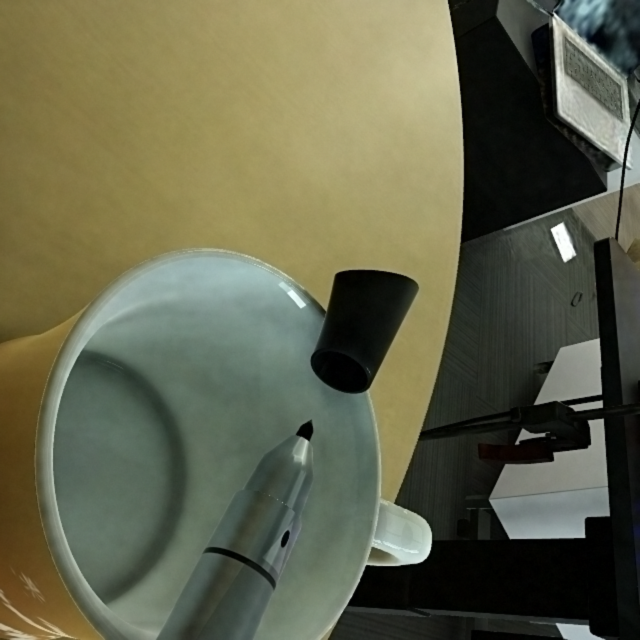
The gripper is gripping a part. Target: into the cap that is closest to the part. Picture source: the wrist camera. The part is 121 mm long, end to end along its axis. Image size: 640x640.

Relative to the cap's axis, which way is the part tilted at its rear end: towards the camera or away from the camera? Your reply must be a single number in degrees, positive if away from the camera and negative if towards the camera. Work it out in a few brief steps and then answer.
Leading end at (312, 418)
30 mm back along its center line: (254, 538)
If it were straight, that would be at (250, 536)
The difference has a component of 0.2 px away from the camera
At about 1.93 px/mm, that's 0.2 / 1.93 = 0.1 mm
Its rear end leans asin(0.1 / 30) = 0° that way
Answer: 0
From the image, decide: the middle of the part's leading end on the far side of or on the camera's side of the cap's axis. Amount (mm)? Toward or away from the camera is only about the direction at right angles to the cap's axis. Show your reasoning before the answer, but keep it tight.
Leading end at (312, 418), cap at (340, 371)
Gap along the axis ≈ 16.6 mm
Pushed straight in, it lands at (339, 366)
Its miss has a component of 4.0 px towards the camera
Scale that way ≈ 2.49 px/mm
Offset = 4.0 / 2.49 = 1.6 mm
Answer: Camera's side, 1.6 mm
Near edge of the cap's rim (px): (349, 355)
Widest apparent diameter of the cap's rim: 57 px
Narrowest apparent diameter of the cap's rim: 34 px
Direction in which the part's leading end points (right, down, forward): [0.37, -0.67, 0.64]
